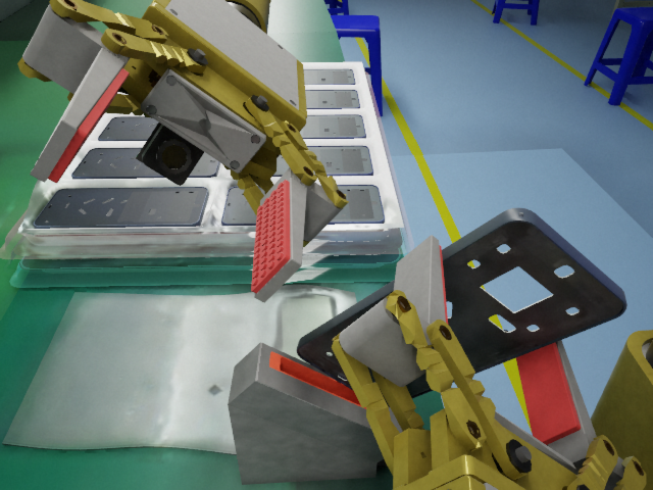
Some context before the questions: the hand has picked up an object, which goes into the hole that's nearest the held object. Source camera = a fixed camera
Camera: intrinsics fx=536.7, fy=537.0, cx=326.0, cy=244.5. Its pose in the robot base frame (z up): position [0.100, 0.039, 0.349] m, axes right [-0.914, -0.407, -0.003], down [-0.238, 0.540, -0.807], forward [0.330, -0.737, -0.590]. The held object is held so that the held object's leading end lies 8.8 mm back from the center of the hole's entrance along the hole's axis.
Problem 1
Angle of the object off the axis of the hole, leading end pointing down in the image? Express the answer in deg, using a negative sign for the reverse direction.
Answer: -7
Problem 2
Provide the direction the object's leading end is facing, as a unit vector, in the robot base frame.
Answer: [0.65, 0.01, -0.76]
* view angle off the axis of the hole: 48°
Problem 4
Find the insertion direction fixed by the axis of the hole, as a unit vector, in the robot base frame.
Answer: [0.59, 0.16, -0.79]
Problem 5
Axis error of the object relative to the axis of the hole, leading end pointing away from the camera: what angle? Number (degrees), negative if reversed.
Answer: 7
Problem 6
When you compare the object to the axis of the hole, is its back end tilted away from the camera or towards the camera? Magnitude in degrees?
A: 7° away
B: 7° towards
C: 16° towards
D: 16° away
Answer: B
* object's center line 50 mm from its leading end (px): (395, 349)
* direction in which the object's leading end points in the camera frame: [-0.59, 0.46, 0.66]
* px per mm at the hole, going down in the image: 1.7
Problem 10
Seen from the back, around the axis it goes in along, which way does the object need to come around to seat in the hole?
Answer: Counterclockwise
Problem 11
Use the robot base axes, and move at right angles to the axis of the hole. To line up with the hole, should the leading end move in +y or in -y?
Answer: +y
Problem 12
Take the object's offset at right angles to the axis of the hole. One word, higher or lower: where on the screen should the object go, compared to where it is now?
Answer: lower
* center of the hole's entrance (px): (331, 385)
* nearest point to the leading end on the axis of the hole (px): (339, 379)
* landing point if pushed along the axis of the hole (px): (331, 383)
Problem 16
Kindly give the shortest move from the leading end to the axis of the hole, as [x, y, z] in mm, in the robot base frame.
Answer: [-0.8, 1.9, -0.2]
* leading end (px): (340, 376)
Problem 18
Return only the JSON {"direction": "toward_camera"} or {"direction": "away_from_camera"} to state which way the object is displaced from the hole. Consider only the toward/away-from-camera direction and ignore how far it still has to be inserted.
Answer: {"direction": "away_from_camera"}
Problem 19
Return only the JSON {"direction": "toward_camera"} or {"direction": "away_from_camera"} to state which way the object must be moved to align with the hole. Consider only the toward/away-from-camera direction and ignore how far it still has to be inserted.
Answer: {"direction": "toward_camera"}
